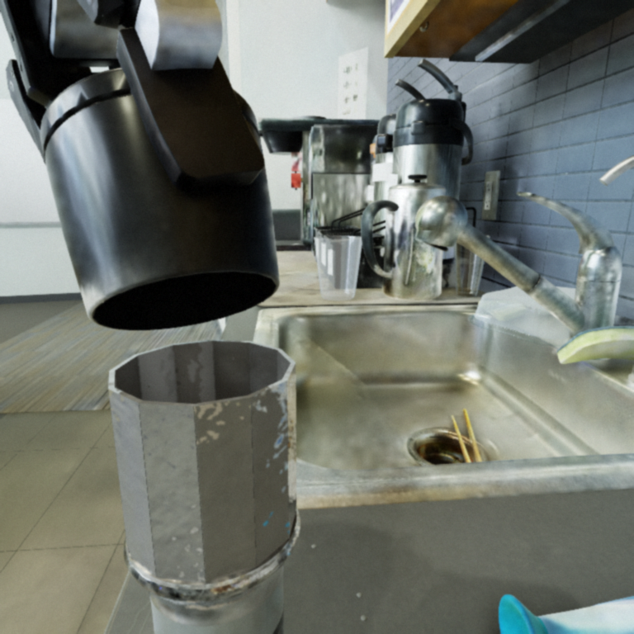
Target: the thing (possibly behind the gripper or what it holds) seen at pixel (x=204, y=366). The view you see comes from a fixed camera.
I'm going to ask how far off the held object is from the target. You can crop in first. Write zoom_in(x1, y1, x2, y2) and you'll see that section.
zoom_in(0, 150, 340, 490)
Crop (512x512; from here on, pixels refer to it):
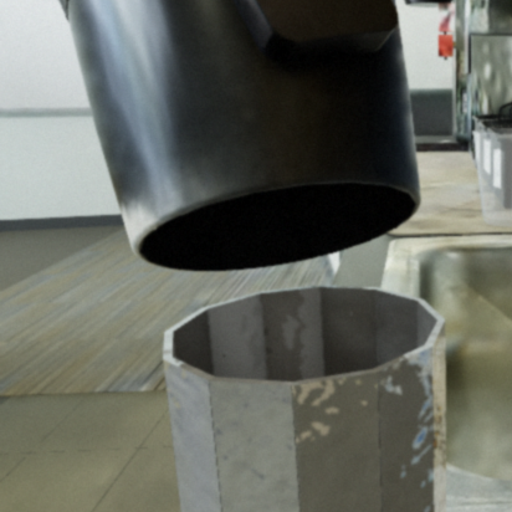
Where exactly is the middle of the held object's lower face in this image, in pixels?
(286, 234)
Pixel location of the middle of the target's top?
(307, 325)
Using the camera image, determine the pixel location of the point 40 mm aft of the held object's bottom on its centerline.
(247, 35)
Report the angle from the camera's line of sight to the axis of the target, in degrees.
70°
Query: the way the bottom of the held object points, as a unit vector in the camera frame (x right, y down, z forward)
[0.24, 0.96, -0.18]
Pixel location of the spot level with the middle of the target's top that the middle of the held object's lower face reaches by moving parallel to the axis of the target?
(292, 318)
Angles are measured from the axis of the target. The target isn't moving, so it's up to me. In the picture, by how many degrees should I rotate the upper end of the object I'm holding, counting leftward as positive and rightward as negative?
-7°
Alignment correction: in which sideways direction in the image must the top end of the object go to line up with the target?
Right
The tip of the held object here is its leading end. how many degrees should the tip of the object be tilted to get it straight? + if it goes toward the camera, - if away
-28°
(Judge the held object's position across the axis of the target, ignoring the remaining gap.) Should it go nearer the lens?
Yes
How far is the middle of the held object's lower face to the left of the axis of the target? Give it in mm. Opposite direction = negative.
2.6
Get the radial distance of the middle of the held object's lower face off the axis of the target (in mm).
5.2 mm
